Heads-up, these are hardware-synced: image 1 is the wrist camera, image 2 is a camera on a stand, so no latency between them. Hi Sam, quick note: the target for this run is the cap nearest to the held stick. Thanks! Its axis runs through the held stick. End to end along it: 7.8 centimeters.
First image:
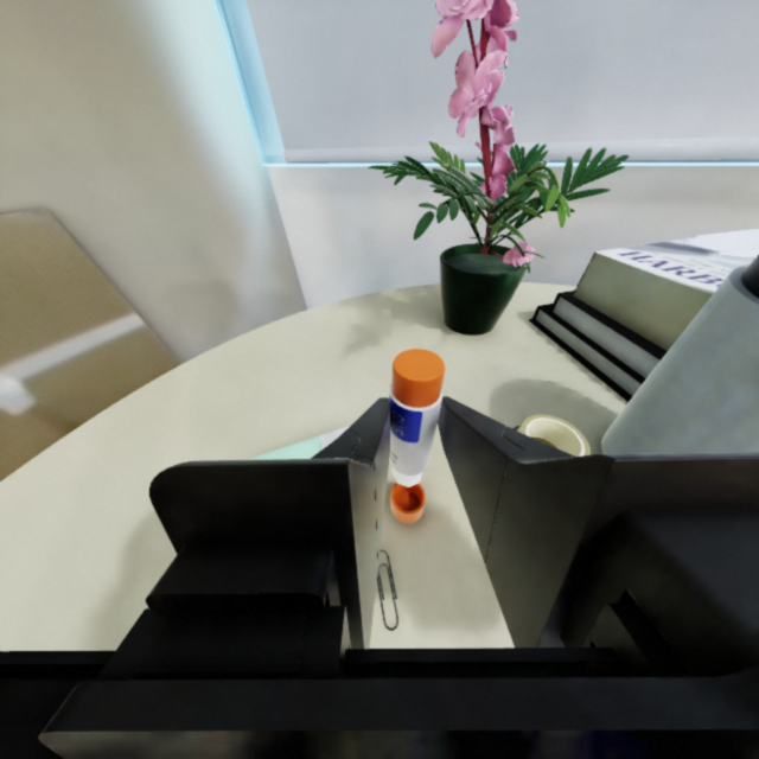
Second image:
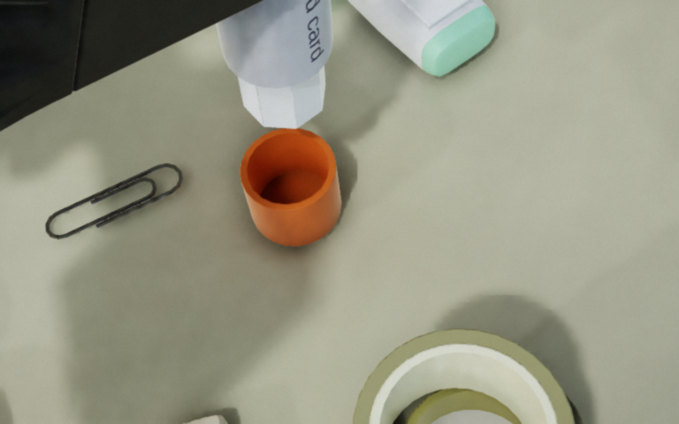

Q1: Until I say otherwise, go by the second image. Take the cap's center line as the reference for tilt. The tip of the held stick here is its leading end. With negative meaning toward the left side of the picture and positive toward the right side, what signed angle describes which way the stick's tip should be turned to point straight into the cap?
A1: +2°
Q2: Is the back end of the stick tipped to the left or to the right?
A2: right
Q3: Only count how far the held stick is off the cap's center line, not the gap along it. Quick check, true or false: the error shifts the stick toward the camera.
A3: False
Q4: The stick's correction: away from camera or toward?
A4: Toward the camera.
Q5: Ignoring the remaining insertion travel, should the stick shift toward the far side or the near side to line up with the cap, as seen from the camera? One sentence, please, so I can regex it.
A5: It should shift toward the near side.
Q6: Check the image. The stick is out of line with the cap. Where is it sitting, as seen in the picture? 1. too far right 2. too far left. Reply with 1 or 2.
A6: 1
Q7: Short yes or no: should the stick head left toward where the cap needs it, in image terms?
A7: Yes
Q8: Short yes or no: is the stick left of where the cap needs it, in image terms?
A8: No
